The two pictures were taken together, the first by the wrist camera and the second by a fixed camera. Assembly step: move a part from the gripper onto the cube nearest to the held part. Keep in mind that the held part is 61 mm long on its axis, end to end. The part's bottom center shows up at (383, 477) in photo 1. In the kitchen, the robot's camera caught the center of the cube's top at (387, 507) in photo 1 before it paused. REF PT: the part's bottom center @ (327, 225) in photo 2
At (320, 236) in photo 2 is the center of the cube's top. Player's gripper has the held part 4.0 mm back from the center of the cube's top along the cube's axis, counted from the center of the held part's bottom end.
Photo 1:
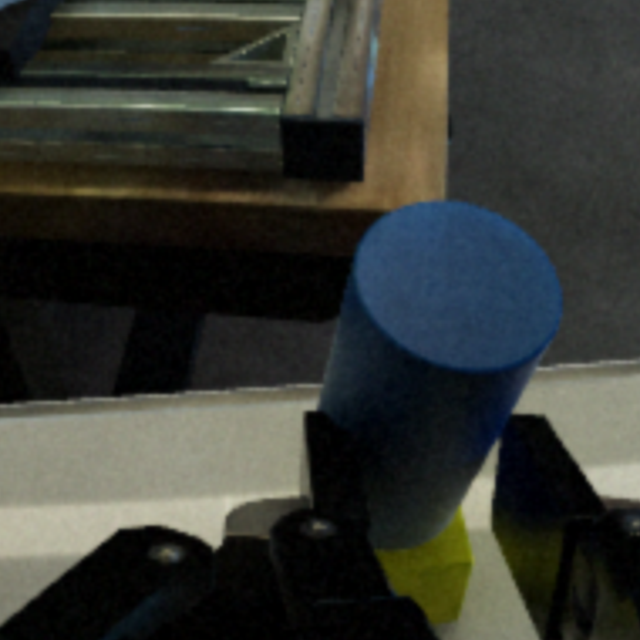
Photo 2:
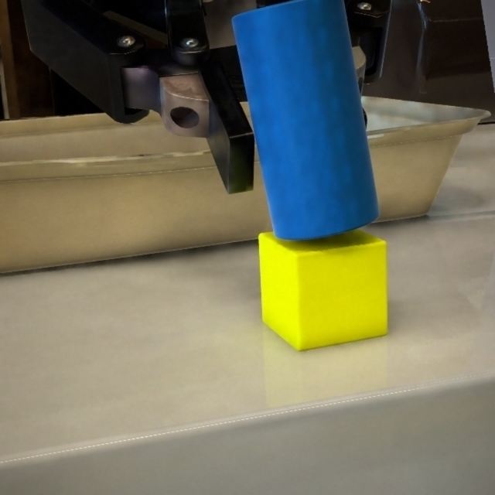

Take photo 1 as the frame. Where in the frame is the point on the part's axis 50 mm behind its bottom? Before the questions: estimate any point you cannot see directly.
(447, 326)

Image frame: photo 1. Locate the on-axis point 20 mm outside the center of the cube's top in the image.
(391, 449)

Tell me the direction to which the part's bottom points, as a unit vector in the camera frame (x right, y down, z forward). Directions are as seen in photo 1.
[-0.13, 0.56, 0.82]

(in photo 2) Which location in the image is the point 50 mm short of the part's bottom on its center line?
(291, 46)

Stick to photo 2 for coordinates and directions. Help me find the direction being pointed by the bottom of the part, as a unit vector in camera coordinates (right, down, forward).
[0.21, 0.96, 0.20]

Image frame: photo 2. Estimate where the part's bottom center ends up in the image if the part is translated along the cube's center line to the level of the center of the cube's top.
(327, 239)

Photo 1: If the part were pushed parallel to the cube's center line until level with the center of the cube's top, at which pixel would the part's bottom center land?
(382, 488)

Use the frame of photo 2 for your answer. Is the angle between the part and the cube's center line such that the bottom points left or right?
right

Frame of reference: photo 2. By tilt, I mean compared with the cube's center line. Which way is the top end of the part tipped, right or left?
It's tipped left.

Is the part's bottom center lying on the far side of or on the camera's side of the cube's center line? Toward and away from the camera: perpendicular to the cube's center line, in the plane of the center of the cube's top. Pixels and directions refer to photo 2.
camera's side

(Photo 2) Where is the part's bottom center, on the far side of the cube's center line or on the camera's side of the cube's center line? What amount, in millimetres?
camera's side, 4 mm

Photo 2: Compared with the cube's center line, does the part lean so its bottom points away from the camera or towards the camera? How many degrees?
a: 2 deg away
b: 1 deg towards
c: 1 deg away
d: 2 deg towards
d

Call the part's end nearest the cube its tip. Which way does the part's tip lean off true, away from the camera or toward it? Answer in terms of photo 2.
Toward

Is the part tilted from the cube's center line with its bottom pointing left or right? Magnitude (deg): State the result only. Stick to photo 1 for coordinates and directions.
left, 9 deg

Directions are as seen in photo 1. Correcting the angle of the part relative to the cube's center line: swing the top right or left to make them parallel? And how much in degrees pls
left, 9 deg
